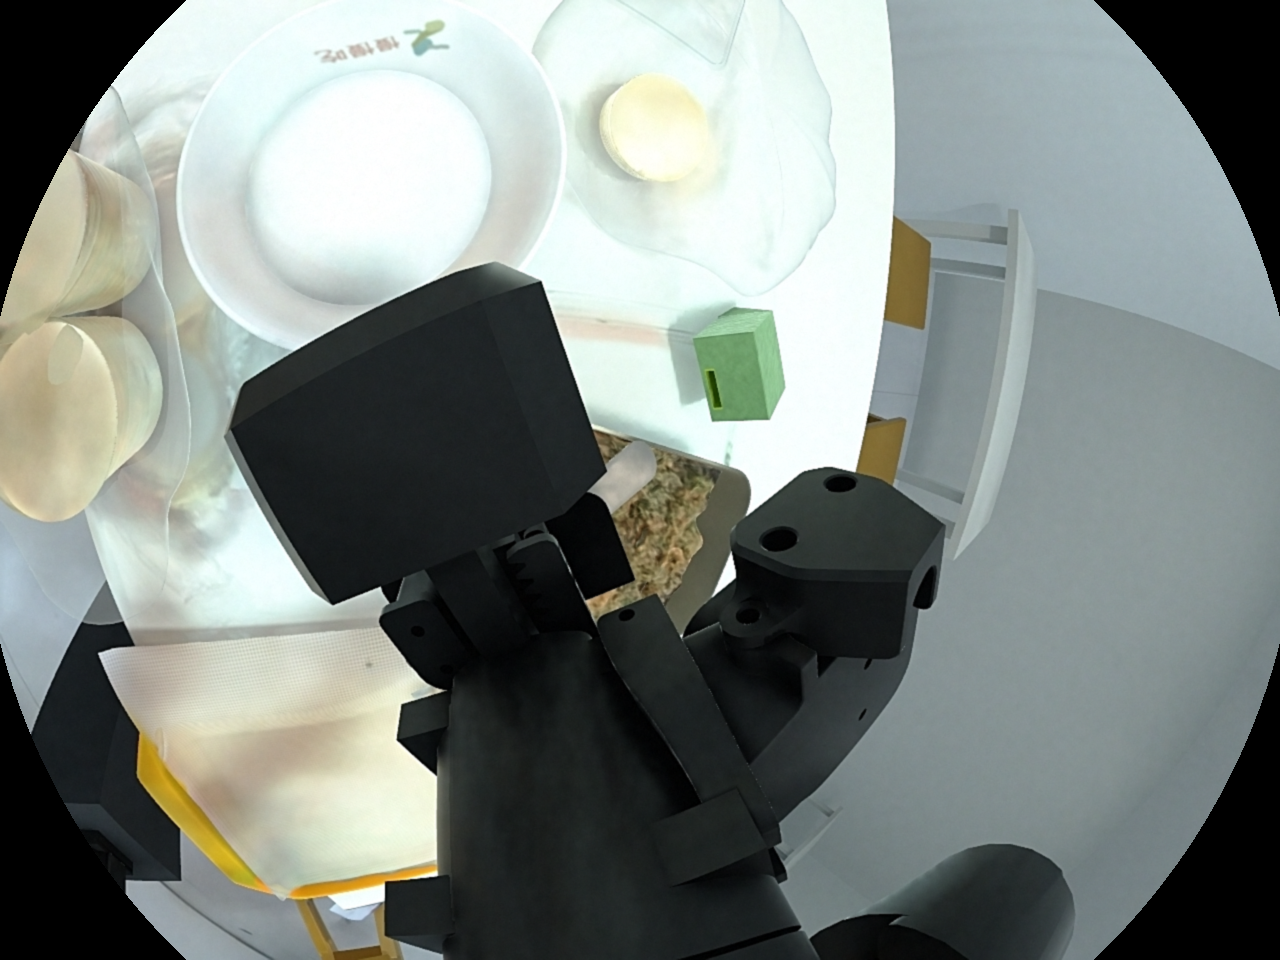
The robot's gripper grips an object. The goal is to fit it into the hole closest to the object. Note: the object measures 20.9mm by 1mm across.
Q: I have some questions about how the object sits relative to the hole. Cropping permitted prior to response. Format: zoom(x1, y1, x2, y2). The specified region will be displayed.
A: zoom(560, 350, 750, 540)
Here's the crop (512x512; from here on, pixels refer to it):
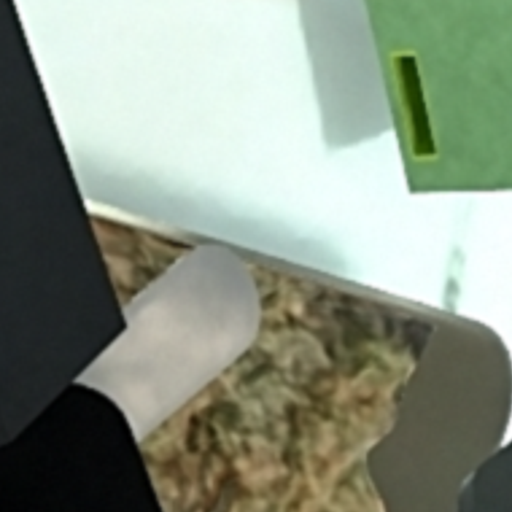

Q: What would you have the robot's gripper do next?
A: Tilt the object's rear end 6.7 degrees to the right, pivoting on its leading end. Turn it 18.5 degrees clockwise, as seen from its rear end. Move the object 3.8 mm to the right. Then slide it straight in.
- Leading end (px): (249, 273)
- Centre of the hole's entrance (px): (414, 106)
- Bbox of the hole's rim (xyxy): [391, 55, 436, 155]
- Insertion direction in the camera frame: [0.45, -0.54, 0.71]
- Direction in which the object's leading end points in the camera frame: [0.55, -0.50, 0.67]
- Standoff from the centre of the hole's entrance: 85.1 mm
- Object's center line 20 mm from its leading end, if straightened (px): (200, 330)
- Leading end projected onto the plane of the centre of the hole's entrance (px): (399, 99)
